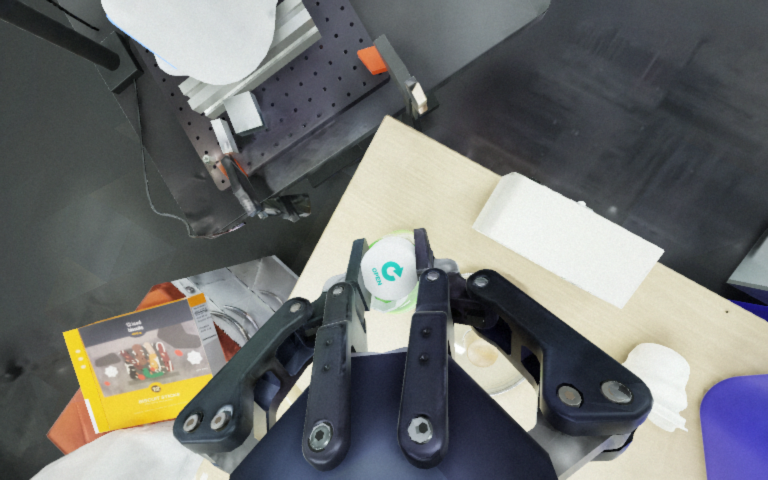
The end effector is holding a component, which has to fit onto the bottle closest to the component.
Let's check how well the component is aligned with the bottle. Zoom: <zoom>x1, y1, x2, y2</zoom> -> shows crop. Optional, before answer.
<zoom>310, 170, 520, 380</zoom>
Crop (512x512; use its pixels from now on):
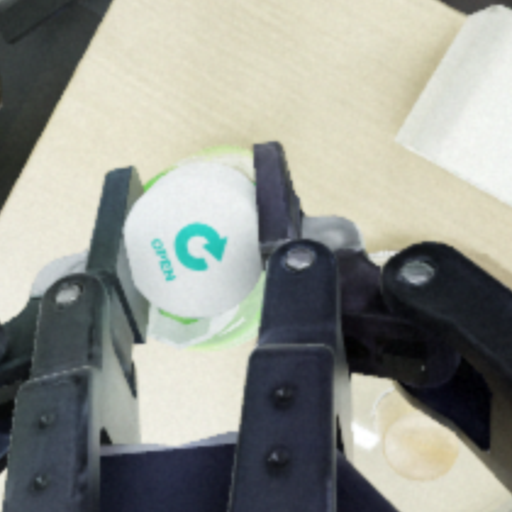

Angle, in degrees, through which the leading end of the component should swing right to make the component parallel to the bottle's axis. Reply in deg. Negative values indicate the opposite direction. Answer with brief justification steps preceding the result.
Leading end at (204, 225)
20 mm back along its center line: (193, 247)
If it were straight, that would be at (195, 242)
The difference has a component of 2.0 px left
At about 4.96 px/mm, that's 2.0 / 4.96 = 0.4 mm
Its tail end leans asin(0.4 / 20) = 1° that way, so its leading end points right
Final answer: -1

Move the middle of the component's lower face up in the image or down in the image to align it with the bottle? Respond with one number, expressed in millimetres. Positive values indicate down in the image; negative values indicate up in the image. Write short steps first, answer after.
Leading end at (204, 225), bottle at (178, 305)
Gap along the axis ≈ 22.2 mm
Pushed straight on, it lands at (212, 212)
Its miss has a component of 94.1 px up in the image
Scale that way ≈ 3.72 px/mm
Offset = 94.1 / 3.72 = 25.3 mm
Final answer: +25.3

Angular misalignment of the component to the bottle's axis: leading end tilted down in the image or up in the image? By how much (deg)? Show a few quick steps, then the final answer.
Leading end at (204, 225)
20 mm back along its center line: (193, 247)
If it were straight, that would be at (195, 242)
The difference has a component of 5.2 px down in the image
At about 4.93 px/mm, that's 5.2 / 4.93 = 1.1 mm
Its tail end leans asin(1.1 / 20) = 3° that way, so its leading end points up in the image
Final answer: 3 deg up
